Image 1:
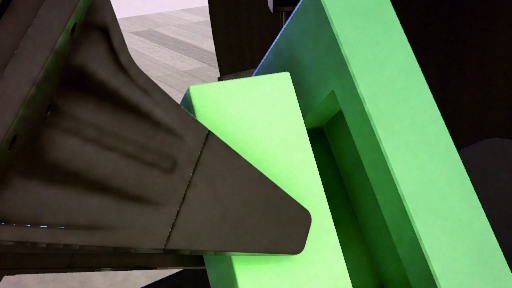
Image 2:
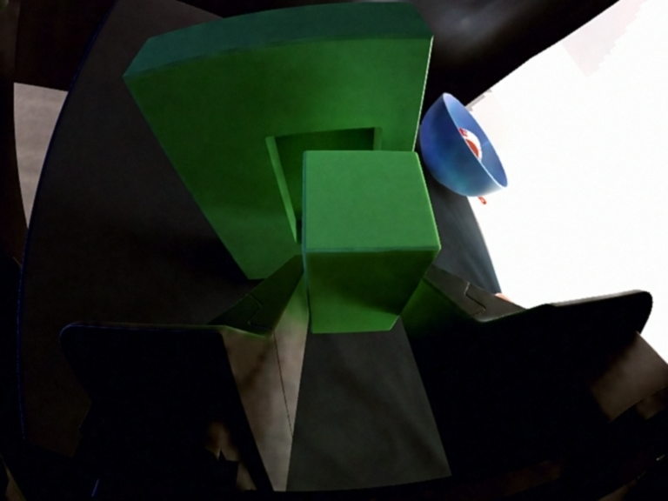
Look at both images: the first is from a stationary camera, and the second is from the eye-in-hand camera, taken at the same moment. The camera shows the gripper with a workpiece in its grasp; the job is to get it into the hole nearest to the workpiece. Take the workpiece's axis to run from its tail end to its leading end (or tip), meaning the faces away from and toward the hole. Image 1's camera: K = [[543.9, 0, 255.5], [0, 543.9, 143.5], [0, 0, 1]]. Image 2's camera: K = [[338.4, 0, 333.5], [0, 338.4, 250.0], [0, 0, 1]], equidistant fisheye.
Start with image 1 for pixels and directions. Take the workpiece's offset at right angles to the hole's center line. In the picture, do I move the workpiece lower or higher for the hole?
Move it lower in the picture.
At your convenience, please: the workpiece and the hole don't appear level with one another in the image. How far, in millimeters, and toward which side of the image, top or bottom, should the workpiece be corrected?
Toward the bottom, 10.1 mm
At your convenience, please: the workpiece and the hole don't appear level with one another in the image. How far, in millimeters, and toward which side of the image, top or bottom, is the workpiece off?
Toward the top, 10.1 mm
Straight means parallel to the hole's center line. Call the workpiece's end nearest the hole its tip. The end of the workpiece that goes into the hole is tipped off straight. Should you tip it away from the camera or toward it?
away
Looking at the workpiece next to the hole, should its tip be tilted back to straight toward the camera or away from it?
Its tip should be tilted back away from the camera.
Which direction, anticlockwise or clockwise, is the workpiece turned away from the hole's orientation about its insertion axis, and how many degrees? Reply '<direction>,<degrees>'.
clockwise,5
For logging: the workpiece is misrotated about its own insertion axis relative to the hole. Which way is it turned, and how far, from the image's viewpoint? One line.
clockwise 5 degrees
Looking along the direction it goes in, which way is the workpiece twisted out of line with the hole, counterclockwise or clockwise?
It's twisted 5° clockwise out of line.
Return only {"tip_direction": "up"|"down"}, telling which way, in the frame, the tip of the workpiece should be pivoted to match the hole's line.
{"tip_direction": "up"}
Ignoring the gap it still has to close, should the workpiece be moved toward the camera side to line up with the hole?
No
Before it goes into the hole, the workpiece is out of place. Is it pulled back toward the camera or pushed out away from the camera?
Pulled back
